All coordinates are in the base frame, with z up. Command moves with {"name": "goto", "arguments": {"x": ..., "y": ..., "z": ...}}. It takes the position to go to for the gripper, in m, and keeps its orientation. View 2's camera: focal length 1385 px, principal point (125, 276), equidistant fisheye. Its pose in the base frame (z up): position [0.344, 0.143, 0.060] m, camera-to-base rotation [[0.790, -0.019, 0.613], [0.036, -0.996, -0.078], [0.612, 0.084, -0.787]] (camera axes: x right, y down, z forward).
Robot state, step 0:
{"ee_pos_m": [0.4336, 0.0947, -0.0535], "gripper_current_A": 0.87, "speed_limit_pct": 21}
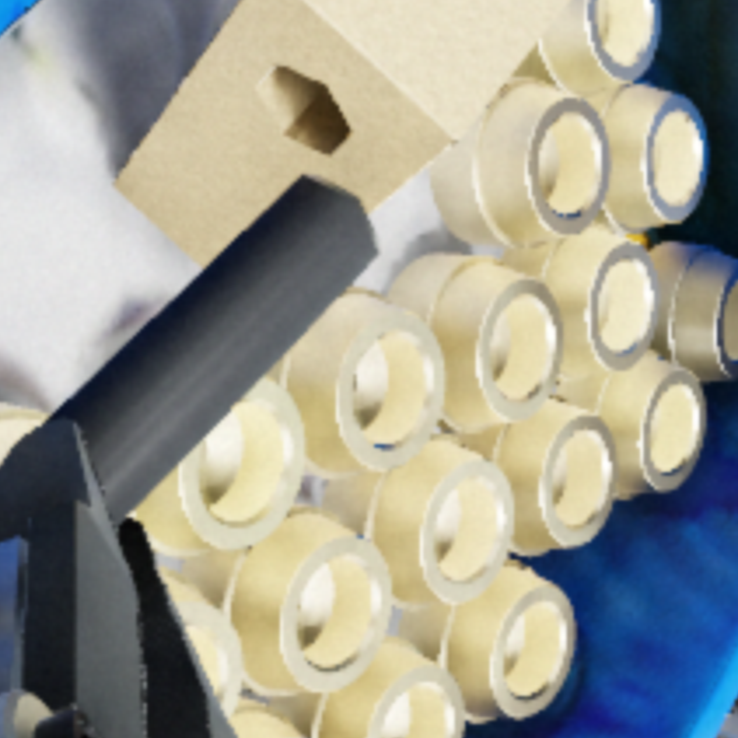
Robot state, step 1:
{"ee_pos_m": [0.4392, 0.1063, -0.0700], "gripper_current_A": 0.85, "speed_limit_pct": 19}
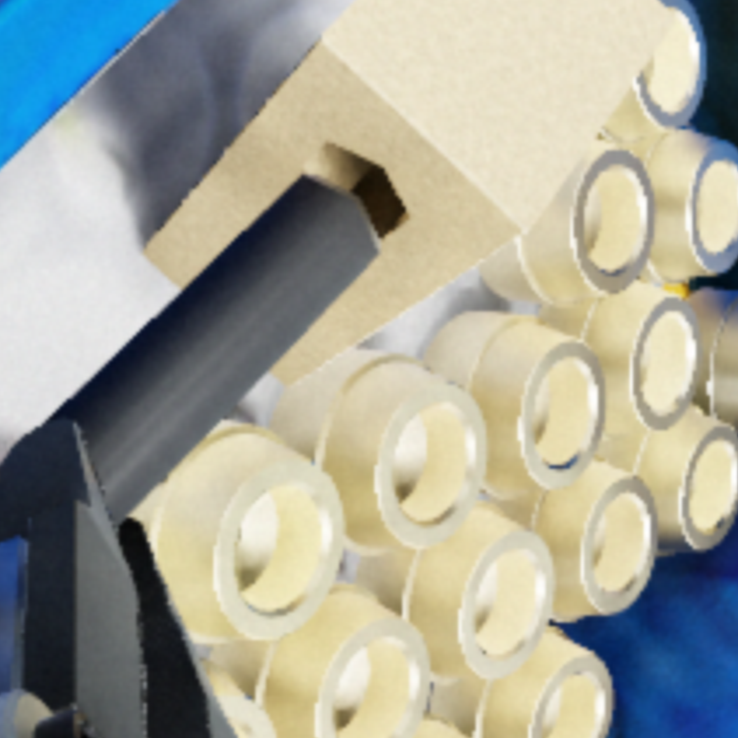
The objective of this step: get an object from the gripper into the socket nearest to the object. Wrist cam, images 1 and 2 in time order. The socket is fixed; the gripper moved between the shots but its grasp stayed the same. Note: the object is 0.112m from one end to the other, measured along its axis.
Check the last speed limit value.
19%
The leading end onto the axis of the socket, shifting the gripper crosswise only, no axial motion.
{"name": "goto", "arguments": {"x": 0.4397, "y": 0.1058, "z": -0.0714}}
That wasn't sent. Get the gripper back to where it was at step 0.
{"name": "goto", "arguments": {"x": 0.4336, "y": 0.0947, "z": -0.0535}}
